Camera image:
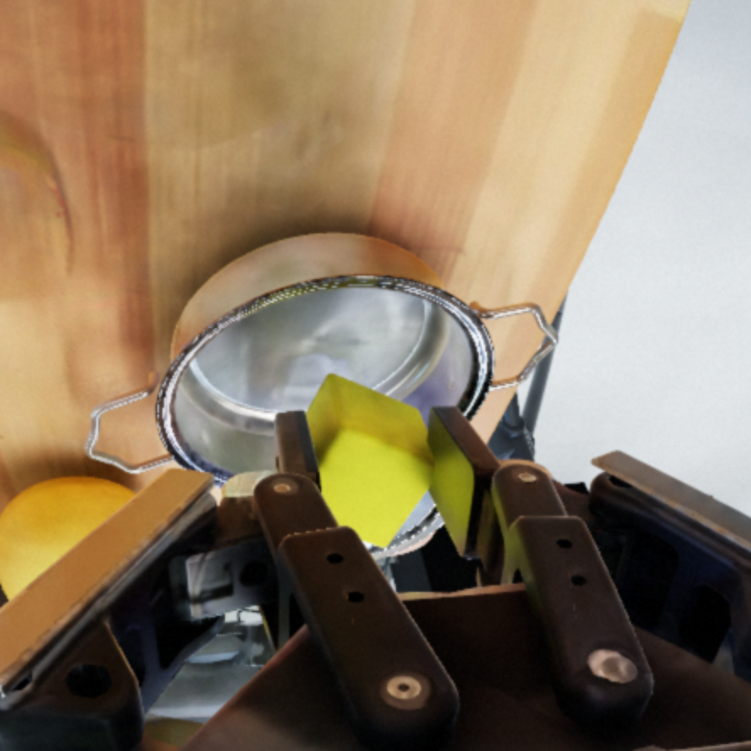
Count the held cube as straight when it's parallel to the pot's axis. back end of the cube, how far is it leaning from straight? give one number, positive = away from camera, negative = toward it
-24°

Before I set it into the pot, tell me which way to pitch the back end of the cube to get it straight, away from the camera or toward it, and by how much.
Away from the camera by 24°

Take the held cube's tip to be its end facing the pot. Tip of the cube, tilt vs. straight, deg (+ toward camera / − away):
-24°

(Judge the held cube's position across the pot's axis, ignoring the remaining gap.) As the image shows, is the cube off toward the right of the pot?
Yes

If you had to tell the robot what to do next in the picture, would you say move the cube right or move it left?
I'd say move it left.
